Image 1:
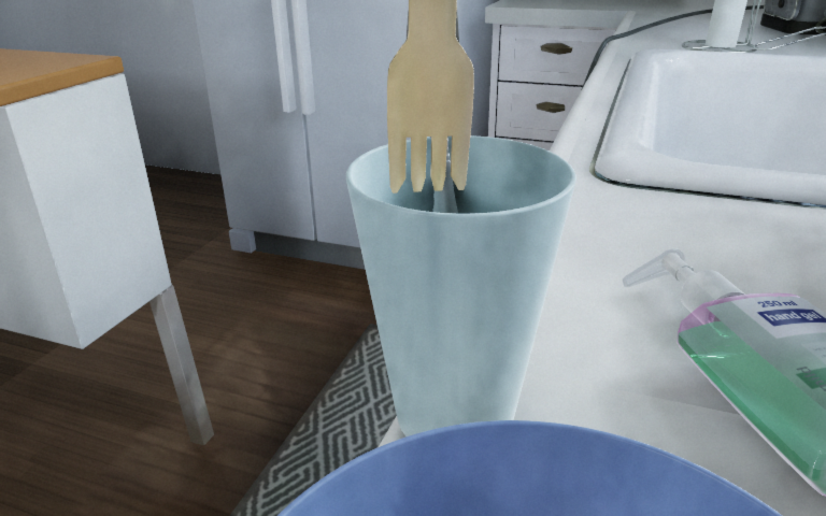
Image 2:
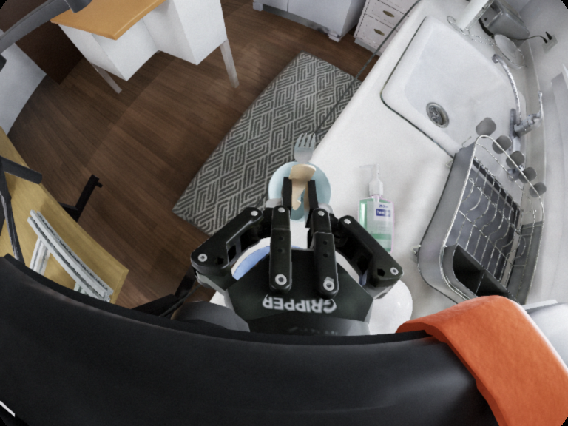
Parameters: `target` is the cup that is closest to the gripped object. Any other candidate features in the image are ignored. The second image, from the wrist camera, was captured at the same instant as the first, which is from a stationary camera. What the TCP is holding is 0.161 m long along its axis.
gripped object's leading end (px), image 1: (427, 190)
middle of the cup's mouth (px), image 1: (459, 168)
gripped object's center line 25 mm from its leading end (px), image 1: (429, 120)
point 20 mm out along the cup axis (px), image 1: (460, 118)
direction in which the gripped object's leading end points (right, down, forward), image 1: [-0.02, 0.89, 0.45]
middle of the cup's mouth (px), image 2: (300, 190)
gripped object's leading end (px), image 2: (286, 208)
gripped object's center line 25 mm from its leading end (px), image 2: (288, 204)
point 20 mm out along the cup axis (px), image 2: (302, 186)
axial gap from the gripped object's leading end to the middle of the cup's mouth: 2.9 mm
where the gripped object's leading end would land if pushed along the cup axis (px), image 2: (286, 208)
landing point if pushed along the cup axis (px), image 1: (427, 198)
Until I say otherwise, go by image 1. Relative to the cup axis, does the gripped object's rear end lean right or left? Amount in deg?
2° right
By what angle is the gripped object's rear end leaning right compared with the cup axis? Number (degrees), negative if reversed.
2
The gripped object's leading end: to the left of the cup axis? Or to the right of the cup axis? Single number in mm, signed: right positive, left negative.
-11.7
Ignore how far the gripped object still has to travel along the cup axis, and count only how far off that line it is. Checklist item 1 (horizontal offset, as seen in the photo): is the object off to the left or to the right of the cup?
Left
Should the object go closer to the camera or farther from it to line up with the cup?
Farther
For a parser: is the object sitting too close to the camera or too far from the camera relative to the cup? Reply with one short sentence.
It is too close to the camera.
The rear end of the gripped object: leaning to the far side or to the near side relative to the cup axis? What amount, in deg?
1° to the far side
